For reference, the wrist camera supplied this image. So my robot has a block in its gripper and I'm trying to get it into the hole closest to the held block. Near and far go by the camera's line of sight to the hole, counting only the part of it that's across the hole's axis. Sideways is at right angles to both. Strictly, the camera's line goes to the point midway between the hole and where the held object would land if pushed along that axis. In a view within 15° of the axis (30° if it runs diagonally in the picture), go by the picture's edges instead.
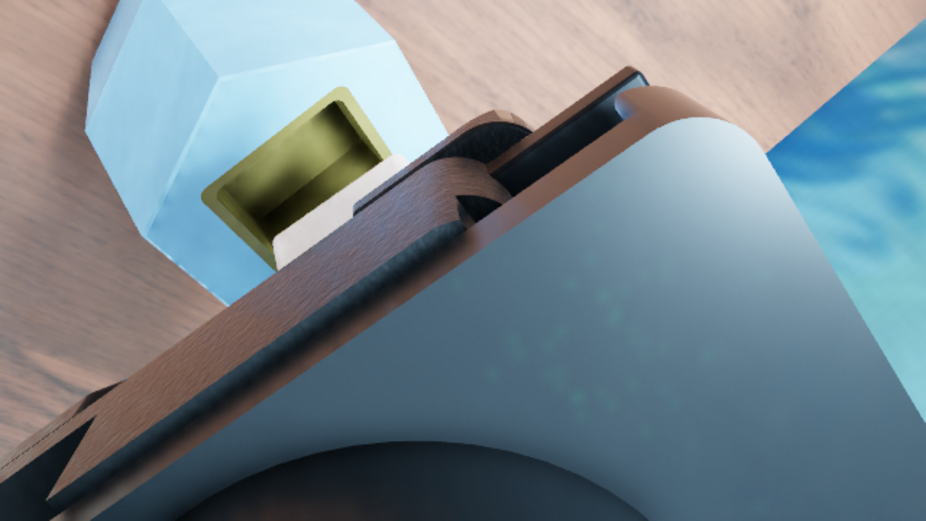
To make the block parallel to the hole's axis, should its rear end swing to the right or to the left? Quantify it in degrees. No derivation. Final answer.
12 deg right
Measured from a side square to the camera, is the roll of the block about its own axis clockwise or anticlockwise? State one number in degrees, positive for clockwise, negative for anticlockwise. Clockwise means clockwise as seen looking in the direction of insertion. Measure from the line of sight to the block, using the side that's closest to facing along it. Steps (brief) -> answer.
Across its leading end, its midline runs from [316, 283] to [440, 198]
Square to the camera, that would run from [303, 266] to [449, 216]
So it's rolled about 20° anticlockwise
Answer: -20
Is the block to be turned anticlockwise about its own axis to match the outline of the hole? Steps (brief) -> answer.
Across its leading end, its midline runs from [316, 283] to [440, 198]
Matched to the hole, that would run from [311, 279] to [443, 202]
So it's rolled about 6° anticlockwise
Answer: no
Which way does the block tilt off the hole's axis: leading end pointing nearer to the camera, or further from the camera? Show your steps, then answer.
Leading end at [377, 241]
10 mm back along its center line: [388, 272]
If it were straight, that would be at [402, 272]
The difference has a component of 6.9 px nearer to the camera
At about 3.2 px/mm, that's 6.9 / 3.2 = 2.2 mm
Its rear end leans asin(2.2 / 10) = 13° that way, so its leading end points further from the camera
Answer: further
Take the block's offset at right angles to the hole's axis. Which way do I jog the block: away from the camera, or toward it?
toward
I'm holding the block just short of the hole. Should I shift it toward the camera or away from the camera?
I should shift it toward the camera.
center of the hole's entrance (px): [313, 189]
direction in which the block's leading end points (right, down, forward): [-0.27, -0.61, 0.74]
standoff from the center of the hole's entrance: 20.1 mm
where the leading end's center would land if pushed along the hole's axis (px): [332, 183]
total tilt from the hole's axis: 17 deg
